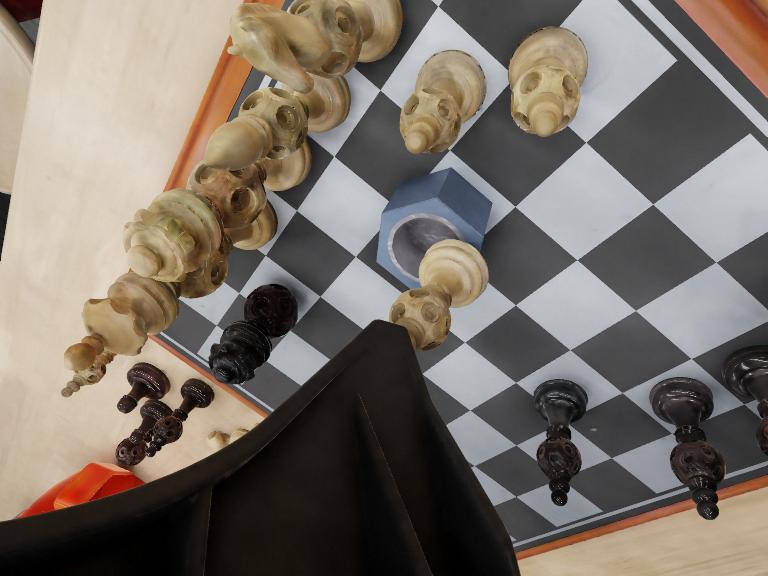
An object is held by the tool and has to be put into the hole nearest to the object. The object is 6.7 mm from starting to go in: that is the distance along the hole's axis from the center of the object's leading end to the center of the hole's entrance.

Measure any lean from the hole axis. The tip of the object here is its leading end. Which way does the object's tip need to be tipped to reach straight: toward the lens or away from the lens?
Toward the lens, by 5°.

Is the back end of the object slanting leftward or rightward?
It slants leftward.

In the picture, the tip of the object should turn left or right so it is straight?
left

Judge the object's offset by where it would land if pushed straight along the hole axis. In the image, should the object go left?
Yes

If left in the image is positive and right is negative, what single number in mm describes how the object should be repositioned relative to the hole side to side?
+14 mm

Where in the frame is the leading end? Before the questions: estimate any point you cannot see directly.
(455, 271)

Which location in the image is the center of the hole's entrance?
(426, 250)

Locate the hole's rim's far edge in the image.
(417, 278)

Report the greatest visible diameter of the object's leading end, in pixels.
69 px

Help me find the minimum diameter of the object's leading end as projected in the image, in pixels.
59 px

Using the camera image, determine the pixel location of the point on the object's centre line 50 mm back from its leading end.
(409, 329)

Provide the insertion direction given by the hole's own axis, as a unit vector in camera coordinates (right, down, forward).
[0.28, -0.56, 0.78]

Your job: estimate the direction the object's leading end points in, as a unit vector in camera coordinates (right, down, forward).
[0.43, -0.42, 0.80]

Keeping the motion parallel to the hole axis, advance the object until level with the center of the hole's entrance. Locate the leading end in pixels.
(458, 262)

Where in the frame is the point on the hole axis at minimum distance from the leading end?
(423, 258)
